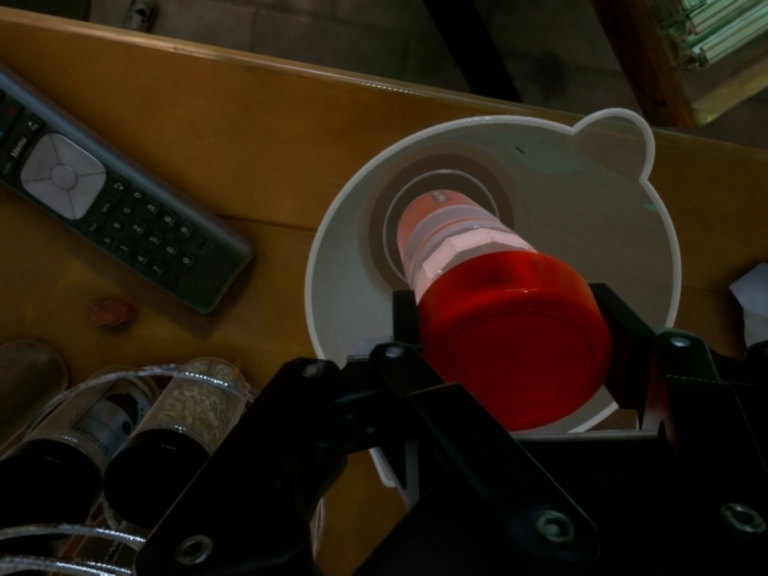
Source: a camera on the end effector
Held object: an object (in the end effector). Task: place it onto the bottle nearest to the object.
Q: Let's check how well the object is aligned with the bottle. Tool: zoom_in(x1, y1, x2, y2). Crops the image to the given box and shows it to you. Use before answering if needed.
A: zoom_in(340, 140, 640, 440)
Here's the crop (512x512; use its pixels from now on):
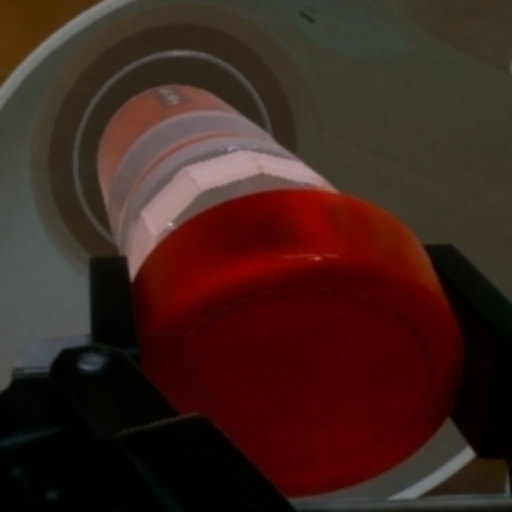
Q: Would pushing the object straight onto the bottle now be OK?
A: No. Tilt the object's tail end 4 deg right and 18 deg up in the image, pivoting on its leading end. Then guide it straight on.
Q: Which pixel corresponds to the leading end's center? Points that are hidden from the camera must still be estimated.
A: (276, 316)
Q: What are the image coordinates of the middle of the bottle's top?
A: (258, 287)
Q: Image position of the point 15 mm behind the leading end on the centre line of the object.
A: (291, 374)
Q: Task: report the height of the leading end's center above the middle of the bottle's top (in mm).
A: 15.8 mm
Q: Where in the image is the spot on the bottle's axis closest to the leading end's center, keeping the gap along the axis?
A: (279, 317)
